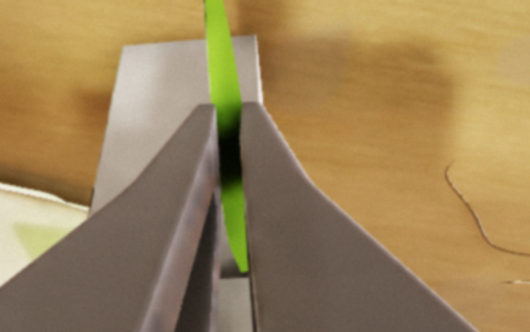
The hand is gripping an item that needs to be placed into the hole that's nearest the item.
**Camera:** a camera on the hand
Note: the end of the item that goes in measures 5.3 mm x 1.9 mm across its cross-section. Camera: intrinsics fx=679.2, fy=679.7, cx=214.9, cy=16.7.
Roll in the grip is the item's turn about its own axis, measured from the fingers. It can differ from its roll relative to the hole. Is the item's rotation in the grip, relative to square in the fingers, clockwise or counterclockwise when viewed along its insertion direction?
Counterclockwise
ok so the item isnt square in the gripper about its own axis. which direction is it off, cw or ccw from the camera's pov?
ccw
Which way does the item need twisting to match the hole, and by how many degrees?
Clockwise, 11°
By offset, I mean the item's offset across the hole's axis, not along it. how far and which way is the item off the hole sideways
2.6 mm right
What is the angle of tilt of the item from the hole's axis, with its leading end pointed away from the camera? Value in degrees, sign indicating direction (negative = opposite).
-11
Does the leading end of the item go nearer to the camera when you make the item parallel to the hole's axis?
No
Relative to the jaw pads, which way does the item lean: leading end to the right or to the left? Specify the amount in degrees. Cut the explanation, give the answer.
Right, 4 degrees
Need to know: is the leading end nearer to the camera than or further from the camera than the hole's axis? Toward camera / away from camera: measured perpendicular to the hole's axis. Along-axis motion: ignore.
Nearer
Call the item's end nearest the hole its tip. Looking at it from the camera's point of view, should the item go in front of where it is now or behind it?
behind
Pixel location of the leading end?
[245, 267]
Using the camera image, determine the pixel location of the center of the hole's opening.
[231, 268]
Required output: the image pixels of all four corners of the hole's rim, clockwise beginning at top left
[211, 259], [251, 257], [251, 277], [211, 279]
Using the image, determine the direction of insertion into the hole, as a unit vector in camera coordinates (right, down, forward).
[0.12, 0.81, 0.58]
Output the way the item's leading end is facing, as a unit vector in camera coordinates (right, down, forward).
[0.12, 0.90, 0.42]
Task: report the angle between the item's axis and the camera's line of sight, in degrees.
45 degrees
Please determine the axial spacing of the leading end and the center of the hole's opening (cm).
0.25 cm
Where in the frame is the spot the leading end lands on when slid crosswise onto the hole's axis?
[230, 260]
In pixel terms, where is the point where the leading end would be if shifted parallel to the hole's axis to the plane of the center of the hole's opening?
[246, 275]
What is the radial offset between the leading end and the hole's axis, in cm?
0.34 cm
